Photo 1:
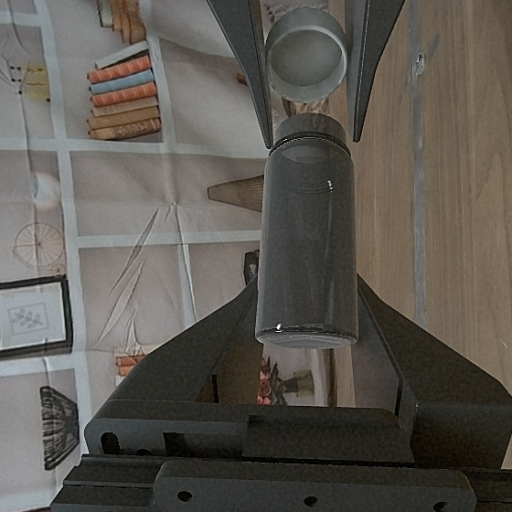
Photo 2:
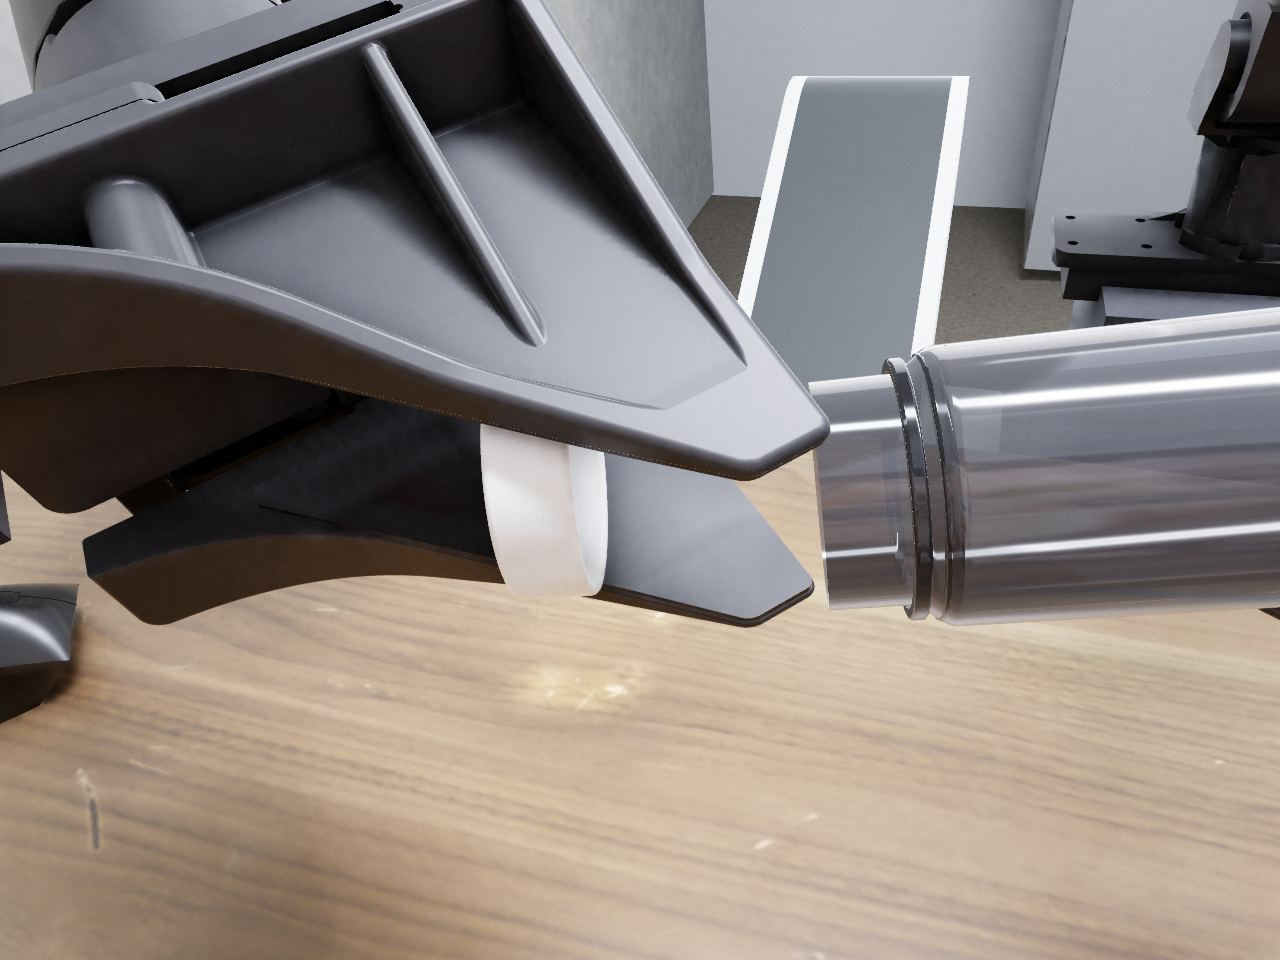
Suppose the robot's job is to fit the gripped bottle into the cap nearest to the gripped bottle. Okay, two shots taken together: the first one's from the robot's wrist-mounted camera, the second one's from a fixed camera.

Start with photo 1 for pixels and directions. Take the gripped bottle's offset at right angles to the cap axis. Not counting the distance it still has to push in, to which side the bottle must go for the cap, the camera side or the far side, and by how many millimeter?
To the camera side, 7.8 mm.
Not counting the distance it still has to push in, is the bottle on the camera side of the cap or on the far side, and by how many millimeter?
On the far side, 7.8 mm.
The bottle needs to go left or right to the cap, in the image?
Right
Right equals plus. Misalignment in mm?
-0.8 mm
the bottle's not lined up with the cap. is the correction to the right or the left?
to the right
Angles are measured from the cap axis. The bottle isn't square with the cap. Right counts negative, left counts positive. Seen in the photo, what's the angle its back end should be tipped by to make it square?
-4°
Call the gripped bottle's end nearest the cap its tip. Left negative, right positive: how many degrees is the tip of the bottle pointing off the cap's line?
4°
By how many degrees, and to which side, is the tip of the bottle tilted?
4° to the right
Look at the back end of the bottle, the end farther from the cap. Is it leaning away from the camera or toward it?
Away
